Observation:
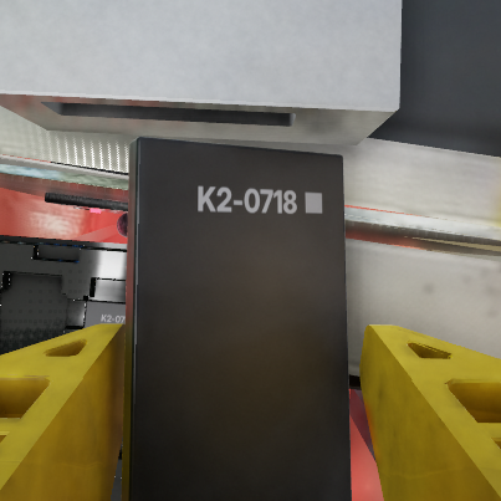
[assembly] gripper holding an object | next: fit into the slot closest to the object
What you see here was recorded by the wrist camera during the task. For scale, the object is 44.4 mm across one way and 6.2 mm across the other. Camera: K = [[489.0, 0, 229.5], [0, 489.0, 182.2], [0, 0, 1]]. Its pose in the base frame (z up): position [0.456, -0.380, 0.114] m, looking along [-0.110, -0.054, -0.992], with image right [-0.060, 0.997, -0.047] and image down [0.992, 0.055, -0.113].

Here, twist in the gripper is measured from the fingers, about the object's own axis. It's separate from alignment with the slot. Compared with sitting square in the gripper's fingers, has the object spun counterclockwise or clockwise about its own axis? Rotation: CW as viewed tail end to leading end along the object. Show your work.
Across its leading end, its midline runs from [132, 138] to [335, 156]
Square in the fingers, that would run from [132, 148] to [358, 147]
So it's rolled about 28° clockwise
Final answer: Clockwise
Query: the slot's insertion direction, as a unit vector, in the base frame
[-1.00, 0.00, 0.00]
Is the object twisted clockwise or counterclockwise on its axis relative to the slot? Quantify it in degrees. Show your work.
Across its leading end, its midline runs from [132, 138] to [335, 156]
Matched to the slot, that would run from [132, 149] to [358, 147]
So it's rolled about 29° clockwise
Final answer: Clockwise, 29 degrees
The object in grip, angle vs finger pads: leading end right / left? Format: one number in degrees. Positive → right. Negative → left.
0
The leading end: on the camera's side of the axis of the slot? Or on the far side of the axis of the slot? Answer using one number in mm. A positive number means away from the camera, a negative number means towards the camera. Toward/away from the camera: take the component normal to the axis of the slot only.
-1.0
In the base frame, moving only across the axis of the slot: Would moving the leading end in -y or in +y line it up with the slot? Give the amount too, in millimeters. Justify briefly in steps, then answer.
Move right ≈ -15.0 mm, along [0.00, 0.99, -0.11]
Move away from the camera ≈ 1.0 mm, along [0.00, -0.11, -0.99]
y: -15.0 × 0.99 + 1.0 × -0.11 = -15.0 mm
Final answer: -y, 15.0 mm
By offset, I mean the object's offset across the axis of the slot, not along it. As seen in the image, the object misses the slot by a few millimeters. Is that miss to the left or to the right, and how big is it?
To the right, 15.0 mm
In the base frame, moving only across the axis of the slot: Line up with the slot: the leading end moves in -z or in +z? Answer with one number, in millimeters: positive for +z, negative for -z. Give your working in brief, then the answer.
Move right ≈ -15.0 mm, along [0.00, 0.99, -0.11]
Move away from the camera ≈ 1.0 mm, along [0.00, -0.11, -0.99]
z: -15.0 × -0.11 + 1.0 × -0.99 = 0.7 mm
Final answer: 0.7
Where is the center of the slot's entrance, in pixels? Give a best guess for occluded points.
[170, 114]
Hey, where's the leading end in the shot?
[244, 148]
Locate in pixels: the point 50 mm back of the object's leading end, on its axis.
[245, 414]
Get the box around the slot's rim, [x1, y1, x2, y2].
[38, 101, 296, 126]
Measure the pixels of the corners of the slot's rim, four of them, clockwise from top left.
[38, 101], [296, 113], [292, 126], [60, 115]
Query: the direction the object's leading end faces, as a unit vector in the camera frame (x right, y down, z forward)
[0.00, -0.99, 0.11]
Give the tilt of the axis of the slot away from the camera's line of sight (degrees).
76 degrees
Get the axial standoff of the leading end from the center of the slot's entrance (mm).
5.9 mm
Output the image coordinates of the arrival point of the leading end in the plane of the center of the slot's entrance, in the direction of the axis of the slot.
[246, 118]
